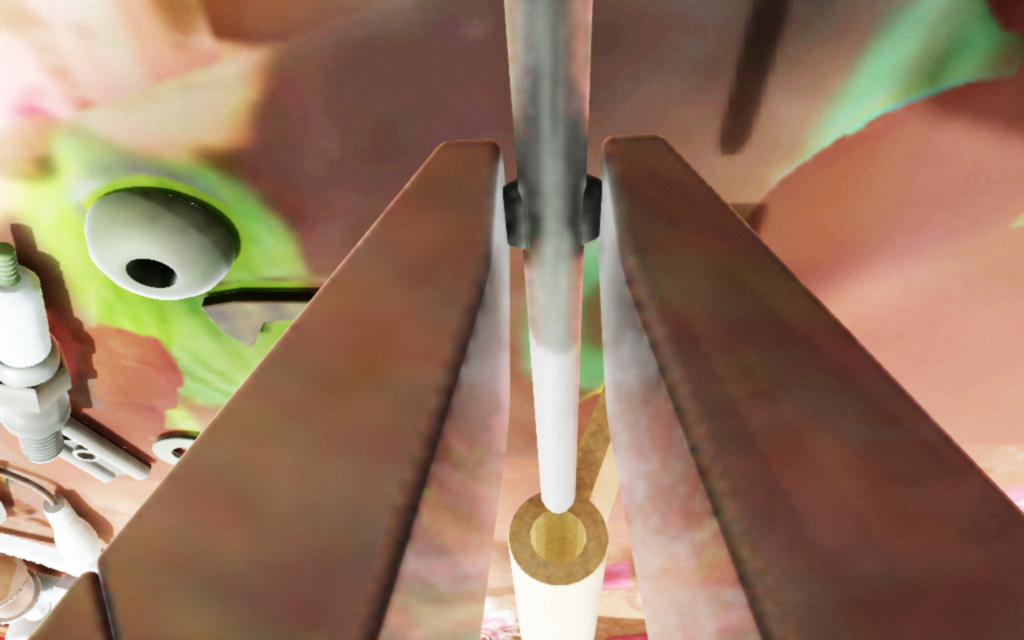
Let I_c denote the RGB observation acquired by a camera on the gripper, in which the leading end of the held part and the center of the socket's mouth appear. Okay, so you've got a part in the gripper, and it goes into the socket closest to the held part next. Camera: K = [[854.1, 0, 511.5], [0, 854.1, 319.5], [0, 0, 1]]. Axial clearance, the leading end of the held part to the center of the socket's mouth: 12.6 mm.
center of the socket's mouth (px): [558, 536]
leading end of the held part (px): [558, 504]
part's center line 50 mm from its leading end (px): [554, 330]
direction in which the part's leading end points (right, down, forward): [0.05, 0.49, 0.87]
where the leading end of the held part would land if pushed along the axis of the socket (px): [558, 535]
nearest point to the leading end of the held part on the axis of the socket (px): [558, 504]

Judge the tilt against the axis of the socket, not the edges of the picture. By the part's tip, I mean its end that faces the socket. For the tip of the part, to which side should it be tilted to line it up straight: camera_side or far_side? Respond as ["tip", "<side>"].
["tip", "camera_side"]

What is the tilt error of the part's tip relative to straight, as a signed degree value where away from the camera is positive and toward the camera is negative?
+4°

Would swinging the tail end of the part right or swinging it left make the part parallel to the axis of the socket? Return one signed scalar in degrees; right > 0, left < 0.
0

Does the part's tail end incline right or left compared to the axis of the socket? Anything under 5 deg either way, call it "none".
none
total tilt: 4 deg
